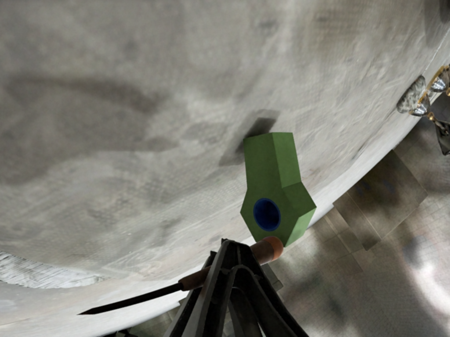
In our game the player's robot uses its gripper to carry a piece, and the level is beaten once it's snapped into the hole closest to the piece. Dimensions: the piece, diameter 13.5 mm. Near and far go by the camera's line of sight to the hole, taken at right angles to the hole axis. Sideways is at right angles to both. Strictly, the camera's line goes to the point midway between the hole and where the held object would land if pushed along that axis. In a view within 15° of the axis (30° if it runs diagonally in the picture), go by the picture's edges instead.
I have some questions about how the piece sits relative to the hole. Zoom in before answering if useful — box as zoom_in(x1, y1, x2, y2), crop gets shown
zoom_in(200, 150, 340, 290)
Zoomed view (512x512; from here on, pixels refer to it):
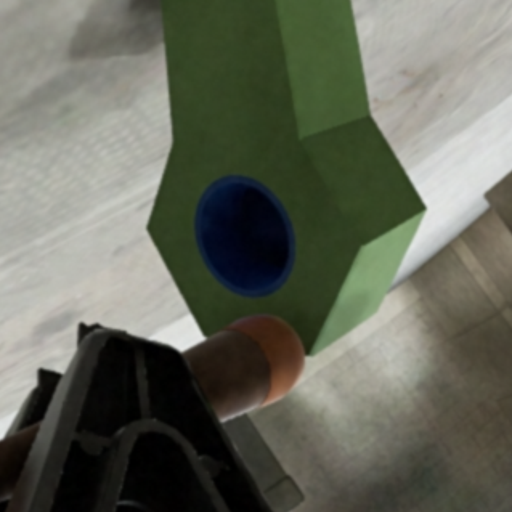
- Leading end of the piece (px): (275, 351)
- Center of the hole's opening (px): (242, 237)
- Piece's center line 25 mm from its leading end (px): (169, 401)
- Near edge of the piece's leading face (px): (304, 338)
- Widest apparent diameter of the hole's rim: 111 px
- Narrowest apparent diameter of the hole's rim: 84 px
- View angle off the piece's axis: 37°
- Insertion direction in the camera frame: [0.74, -0.12, 0.67]

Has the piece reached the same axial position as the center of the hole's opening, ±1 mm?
No
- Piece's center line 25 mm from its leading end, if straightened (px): (163, 416)
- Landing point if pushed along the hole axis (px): (304, 333)

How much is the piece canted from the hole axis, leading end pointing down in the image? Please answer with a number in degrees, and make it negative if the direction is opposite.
4

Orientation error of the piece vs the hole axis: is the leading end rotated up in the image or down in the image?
Down

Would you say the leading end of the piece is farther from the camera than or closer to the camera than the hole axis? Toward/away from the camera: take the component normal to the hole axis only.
Closer

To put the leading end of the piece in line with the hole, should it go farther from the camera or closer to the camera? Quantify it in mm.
2.4 mm farther

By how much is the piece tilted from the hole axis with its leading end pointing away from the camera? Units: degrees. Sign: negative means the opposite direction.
5
